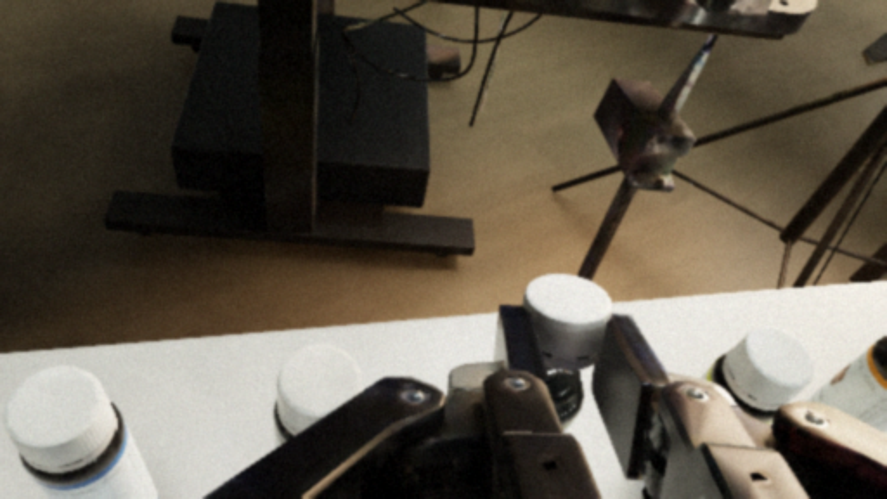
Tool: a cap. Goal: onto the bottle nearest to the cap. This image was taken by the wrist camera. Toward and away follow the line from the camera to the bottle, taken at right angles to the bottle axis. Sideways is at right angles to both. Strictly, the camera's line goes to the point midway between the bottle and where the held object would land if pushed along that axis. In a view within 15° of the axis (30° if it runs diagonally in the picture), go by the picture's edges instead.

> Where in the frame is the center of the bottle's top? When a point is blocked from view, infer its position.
(553, 372)

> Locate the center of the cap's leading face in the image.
(559, 342)

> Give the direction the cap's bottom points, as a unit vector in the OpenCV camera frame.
[-0.07, 0.85, 0.52]

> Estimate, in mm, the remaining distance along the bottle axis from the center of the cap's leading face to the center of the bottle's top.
24 mm

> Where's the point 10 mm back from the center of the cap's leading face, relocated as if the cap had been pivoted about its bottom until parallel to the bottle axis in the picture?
(571, 320)

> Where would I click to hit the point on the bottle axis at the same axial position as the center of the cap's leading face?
(579, 326)

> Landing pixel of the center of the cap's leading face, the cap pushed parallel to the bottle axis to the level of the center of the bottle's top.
(534, 388)

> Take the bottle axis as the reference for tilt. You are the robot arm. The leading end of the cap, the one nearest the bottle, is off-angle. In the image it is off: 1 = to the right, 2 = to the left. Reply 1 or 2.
1

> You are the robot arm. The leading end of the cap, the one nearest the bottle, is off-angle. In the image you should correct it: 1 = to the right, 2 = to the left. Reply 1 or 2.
2

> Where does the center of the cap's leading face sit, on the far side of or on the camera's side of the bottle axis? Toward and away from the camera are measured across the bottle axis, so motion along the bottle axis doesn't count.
Camera's side

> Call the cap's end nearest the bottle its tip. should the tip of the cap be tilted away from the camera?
yes

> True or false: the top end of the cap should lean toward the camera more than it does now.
True
